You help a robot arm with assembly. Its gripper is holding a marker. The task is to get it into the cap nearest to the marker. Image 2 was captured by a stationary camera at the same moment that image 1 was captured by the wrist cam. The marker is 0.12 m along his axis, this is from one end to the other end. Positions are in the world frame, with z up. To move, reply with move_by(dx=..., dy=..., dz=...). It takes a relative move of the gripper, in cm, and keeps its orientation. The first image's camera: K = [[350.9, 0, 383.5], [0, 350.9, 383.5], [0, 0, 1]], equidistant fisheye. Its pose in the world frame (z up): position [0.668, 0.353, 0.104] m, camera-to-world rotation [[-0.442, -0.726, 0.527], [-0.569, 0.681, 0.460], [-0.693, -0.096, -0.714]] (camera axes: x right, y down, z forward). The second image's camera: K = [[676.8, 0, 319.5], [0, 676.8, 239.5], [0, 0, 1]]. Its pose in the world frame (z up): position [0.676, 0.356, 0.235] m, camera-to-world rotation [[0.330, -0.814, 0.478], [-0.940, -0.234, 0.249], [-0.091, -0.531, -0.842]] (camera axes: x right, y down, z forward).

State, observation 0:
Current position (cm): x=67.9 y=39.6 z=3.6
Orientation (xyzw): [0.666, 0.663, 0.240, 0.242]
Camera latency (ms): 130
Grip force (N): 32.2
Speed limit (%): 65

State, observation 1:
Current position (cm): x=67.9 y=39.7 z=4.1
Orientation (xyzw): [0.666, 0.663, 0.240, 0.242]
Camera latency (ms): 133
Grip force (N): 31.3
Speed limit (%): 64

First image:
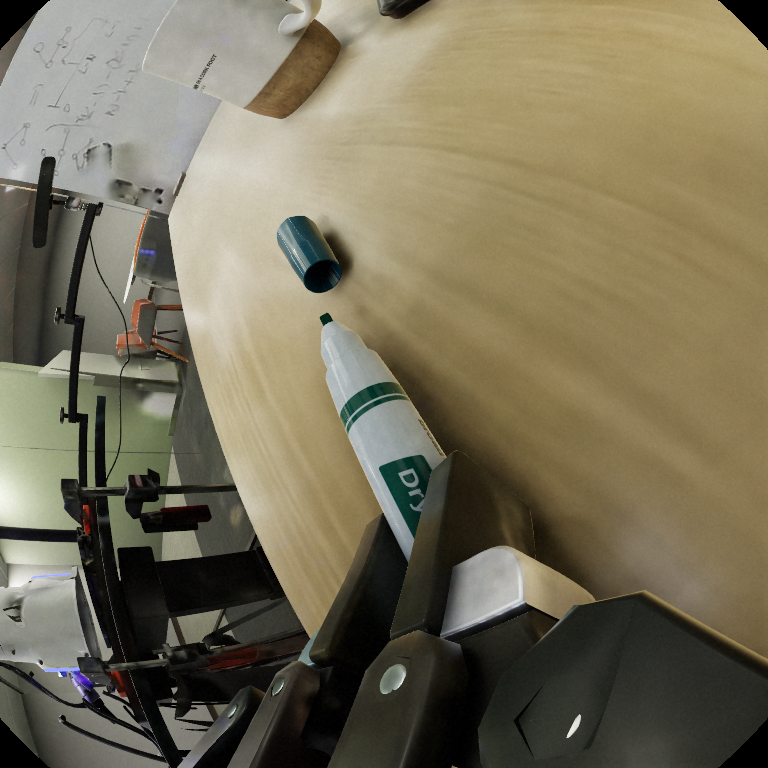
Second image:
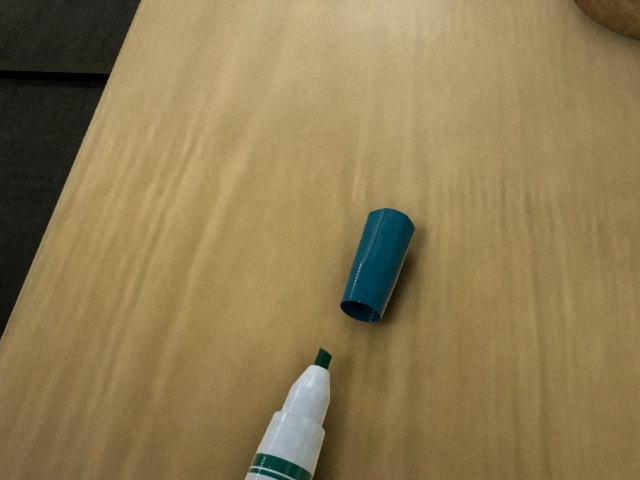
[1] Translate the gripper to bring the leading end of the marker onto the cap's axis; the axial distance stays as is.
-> move_by(dx=0.0, dy=-0.6, dz=-0.2)

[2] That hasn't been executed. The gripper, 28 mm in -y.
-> move_by(dx=0.0, dy=-2.8, dz=0.0)

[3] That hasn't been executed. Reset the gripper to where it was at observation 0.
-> move_by(dx=0.0, dy=-0.1, dz=-0.5)
